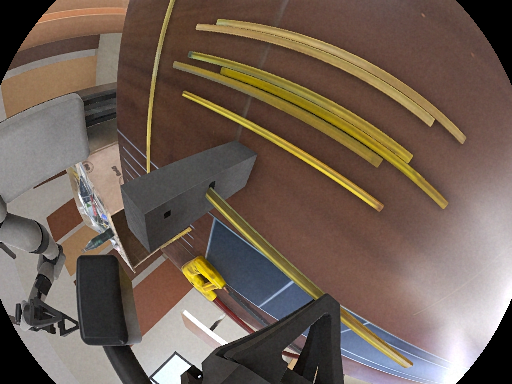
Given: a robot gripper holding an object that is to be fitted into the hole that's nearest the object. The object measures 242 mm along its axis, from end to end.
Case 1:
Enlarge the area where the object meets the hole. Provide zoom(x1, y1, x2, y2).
zoom(180, 150, 280, 250)
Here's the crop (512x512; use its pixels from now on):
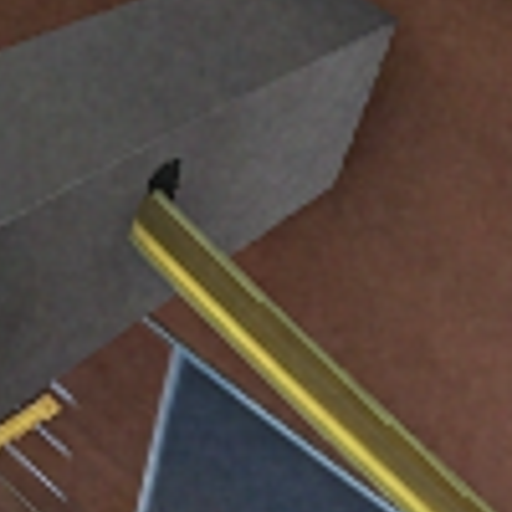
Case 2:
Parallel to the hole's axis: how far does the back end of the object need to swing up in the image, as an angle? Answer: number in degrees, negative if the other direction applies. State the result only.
+7.4
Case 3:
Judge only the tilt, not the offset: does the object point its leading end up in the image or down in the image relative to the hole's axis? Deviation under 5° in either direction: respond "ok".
up
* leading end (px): [144, 216]
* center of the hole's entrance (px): [160, 194]
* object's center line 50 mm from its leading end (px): [384, 454]
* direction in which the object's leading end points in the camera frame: [-0.72, -0.64, 0.27]
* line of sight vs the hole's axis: 64.7°
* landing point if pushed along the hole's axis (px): [138, 211]
